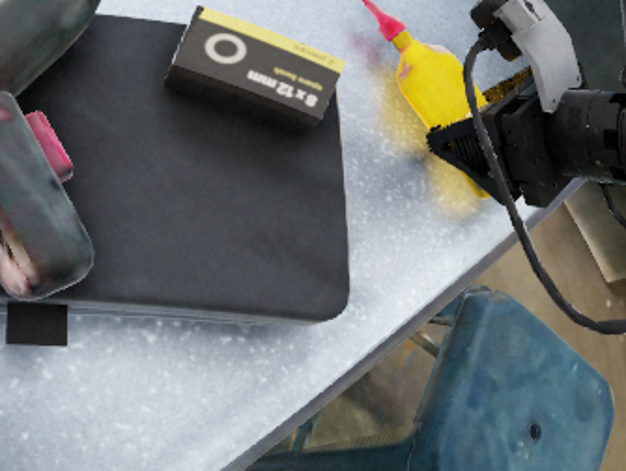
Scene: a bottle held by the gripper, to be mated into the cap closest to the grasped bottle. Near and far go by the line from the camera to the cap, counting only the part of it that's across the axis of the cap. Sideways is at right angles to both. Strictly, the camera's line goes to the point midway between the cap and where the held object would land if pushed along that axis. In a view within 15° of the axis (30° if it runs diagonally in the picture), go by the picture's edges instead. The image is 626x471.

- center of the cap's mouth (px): (397, 34)
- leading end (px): (398, 35)
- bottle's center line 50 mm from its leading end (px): (441, 91)
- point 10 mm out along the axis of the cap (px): (406, 44)
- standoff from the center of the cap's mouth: 1 mm
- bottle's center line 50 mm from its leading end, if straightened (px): (443, 89)
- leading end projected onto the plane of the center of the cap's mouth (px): (397, 34)
